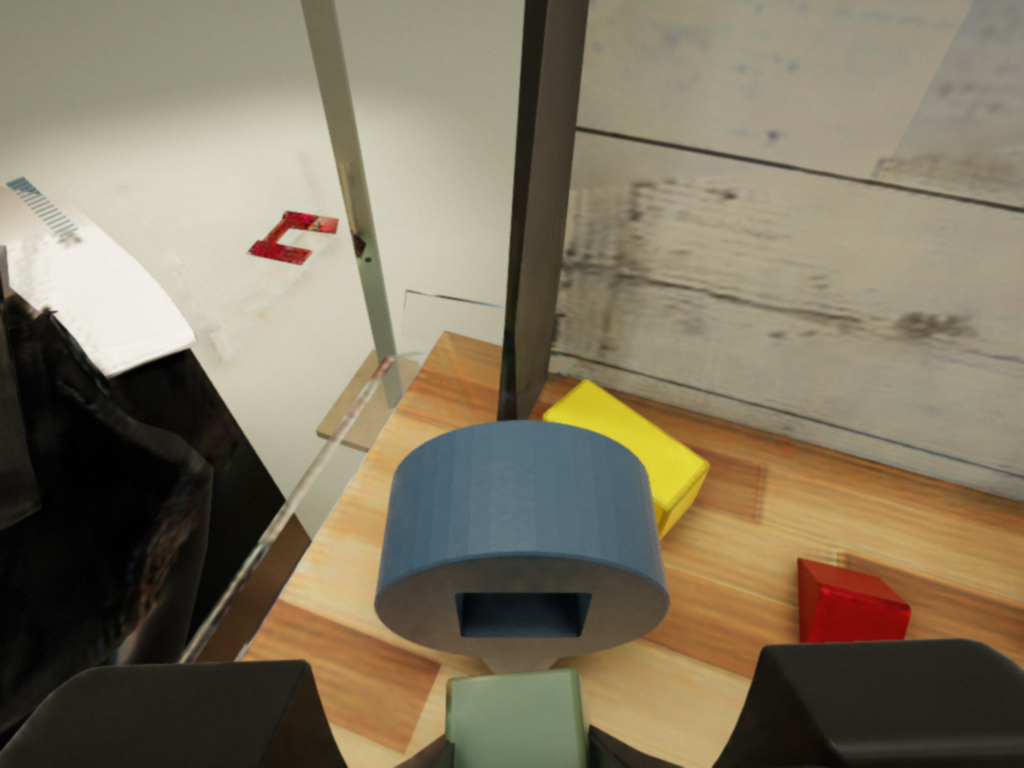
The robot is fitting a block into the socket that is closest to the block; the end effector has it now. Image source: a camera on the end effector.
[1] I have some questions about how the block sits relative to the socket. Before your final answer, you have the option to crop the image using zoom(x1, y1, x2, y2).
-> zoom(360, 498, 630, 768)
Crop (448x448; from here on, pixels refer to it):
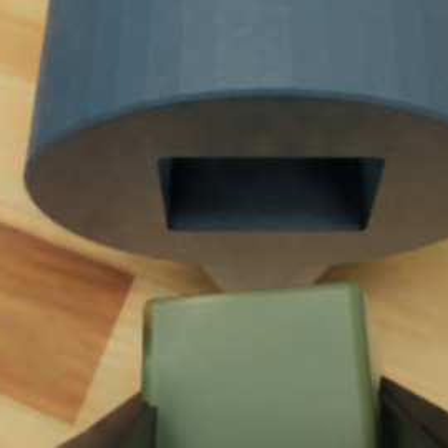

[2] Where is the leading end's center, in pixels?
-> (267, 311)

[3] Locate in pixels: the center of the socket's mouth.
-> (268, 197)

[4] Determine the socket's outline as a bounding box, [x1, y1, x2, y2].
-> [154, 157, 386, 231]

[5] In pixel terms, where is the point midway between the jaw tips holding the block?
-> (260, 407)

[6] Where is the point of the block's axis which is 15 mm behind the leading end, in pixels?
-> (272, 433)

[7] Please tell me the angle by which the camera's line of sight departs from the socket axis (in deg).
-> 71°

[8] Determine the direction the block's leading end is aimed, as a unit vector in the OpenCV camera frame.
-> [-0.04, -0.78, 0.62]

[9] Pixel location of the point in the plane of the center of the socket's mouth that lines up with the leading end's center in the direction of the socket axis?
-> (266, 193)

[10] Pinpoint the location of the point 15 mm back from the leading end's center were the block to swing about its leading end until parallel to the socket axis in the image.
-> (268, 432)

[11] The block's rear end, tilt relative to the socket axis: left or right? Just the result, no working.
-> Right

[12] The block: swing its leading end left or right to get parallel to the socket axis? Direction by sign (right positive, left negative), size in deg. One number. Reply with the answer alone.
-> +2

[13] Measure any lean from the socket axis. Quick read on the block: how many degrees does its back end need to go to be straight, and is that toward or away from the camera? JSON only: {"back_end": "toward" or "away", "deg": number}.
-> {"back_end": "toward", "deg": 2}

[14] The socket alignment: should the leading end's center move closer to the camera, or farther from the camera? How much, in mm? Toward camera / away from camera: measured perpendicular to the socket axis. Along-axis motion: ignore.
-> Farther, 1.8 mm

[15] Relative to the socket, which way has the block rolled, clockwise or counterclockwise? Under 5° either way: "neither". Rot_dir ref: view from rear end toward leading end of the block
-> Counterclockwise

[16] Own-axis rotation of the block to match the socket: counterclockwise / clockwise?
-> Clockwise

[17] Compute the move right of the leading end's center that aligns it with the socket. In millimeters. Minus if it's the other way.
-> +0.3

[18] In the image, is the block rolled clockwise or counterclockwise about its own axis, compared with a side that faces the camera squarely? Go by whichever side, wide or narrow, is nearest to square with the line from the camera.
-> Counterclockwise

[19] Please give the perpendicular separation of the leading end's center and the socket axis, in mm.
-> 1.8 mm
